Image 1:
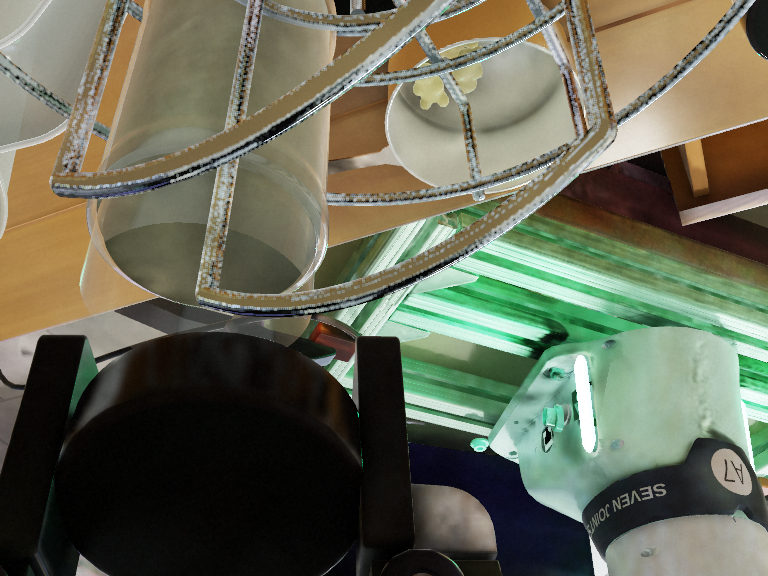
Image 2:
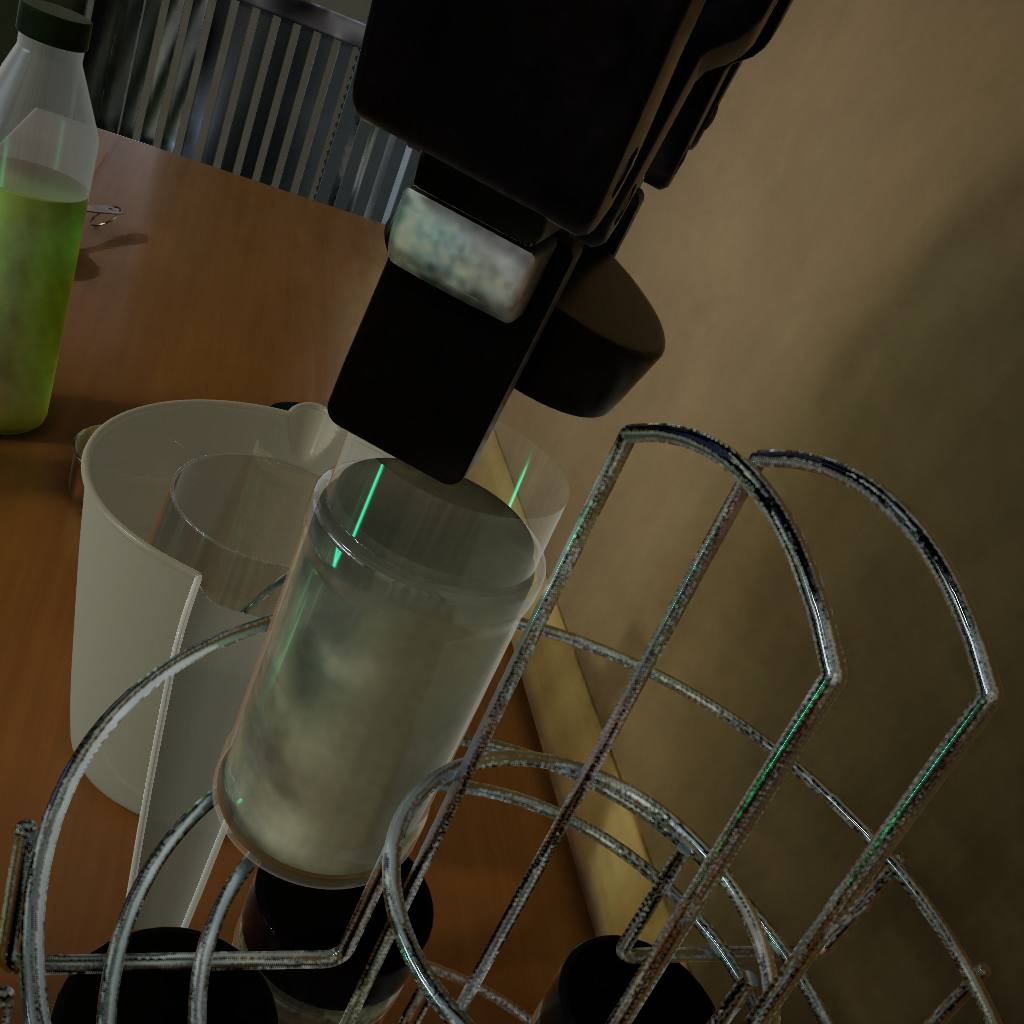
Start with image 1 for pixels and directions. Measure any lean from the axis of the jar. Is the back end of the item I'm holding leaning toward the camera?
Yes.
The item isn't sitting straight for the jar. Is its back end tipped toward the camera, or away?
Toward
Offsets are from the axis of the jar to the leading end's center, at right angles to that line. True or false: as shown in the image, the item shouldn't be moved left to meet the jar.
False
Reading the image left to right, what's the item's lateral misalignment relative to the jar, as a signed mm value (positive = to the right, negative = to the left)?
+6.9 mm
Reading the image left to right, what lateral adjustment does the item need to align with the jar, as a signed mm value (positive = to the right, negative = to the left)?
-6.9 mm
